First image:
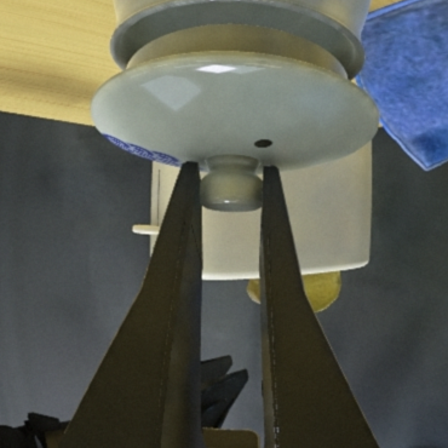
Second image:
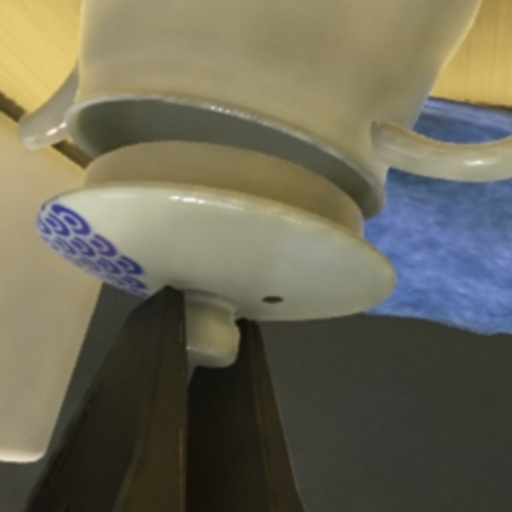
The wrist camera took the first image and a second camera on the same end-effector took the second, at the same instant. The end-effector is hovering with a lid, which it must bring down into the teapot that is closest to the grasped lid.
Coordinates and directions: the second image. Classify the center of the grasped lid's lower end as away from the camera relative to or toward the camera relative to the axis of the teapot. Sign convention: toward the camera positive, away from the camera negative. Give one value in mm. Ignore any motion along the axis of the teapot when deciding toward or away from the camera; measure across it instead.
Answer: 2.2
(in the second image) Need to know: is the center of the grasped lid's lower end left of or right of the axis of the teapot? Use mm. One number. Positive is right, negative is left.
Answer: 1.9
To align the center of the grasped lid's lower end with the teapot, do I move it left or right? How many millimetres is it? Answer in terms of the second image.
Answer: Left, 1.9 mm
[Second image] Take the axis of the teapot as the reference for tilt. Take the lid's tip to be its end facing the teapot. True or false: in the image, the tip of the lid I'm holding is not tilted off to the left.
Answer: False
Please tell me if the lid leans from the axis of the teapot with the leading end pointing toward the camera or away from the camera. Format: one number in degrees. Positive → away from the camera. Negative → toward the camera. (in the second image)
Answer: 7
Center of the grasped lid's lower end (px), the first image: [236, 87]
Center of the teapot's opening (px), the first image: [236, 66]
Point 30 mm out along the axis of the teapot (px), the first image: [230, 189]
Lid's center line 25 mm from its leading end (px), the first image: [231, 194]
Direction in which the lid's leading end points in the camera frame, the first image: [0.01, -0.95, 0.30]
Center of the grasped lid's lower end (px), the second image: [220, 203]
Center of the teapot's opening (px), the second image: [219, 170]
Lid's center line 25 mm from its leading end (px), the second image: [197, 340]
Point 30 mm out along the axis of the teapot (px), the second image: [176, 328]
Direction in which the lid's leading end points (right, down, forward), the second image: [0.18, -0.86, 0.48]
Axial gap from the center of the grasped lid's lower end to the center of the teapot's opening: 6.6 mm
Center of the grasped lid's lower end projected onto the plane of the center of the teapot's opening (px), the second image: [229, 170]
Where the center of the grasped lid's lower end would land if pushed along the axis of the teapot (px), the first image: [237, 61]
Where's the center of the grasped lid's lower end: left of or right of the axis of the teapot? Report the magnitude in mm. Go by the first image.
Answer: Right, 0.2 mm
